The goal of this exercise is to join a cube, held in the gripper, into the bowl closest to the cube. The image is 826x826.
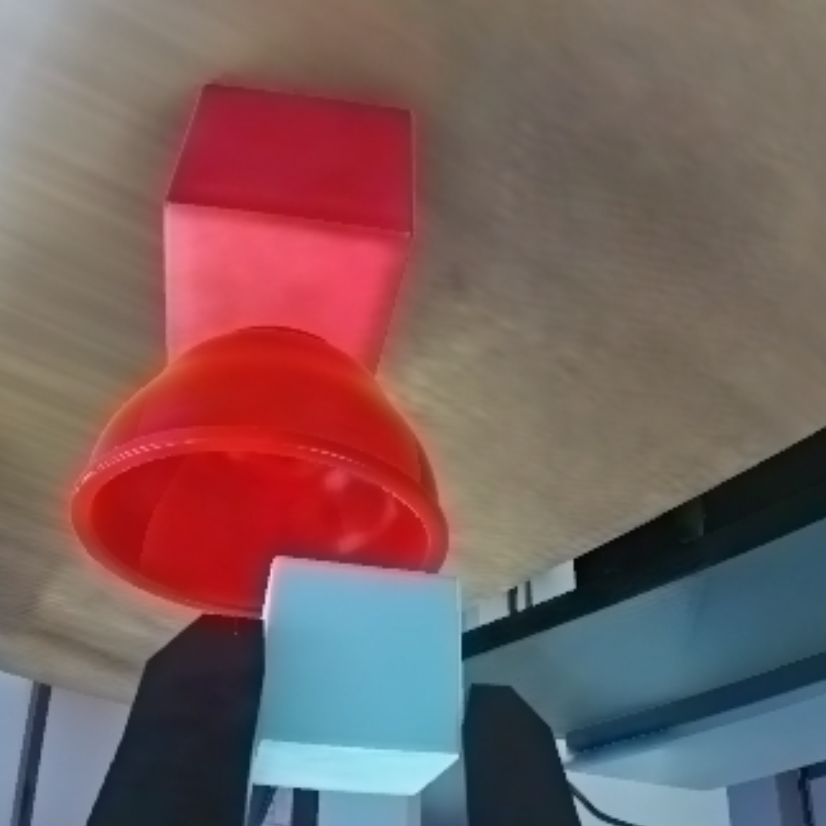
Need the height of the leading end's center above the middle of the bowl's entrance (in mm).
2 mm
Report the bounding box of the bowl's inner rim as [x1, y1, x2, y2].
[89, 453, 429, 615]
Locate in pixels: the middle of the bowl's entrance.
[257, 548]
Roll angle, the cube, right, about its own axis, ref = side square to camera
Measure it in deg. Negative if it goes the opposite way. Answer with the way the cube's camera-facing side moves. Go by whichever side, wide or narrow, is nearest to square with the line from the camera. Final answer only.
9
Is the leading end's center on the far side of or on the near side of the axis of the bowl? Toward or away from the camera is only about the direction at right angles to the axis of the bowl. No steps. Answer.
far side
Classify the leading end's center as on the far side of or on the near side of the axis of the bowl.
far side
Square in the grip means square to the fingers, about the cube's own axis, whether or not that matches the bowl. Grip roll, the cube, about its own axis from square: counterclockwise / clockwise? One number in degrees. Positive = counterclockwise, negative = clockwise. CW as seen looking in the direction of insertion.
-2
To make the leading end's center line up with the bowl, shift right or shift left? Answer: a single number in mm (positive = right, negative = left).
-13
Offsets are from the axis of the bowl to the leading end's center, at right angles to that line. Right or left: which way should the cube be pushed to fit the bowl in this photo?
It should be pushed to the left.
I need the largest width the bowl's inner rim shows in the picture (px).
341 px
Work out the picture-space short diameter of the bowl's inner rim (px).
159 px
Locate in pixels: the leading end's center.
[352, 602]
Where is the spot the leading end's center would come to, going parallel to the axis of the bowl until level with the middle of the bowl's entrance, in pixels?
[353, 587]
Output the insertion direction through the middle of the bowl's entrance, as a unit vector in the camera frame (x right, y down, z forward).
[0.01, -0.83, 0.55]
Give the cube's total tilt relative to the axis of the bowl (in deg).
1°
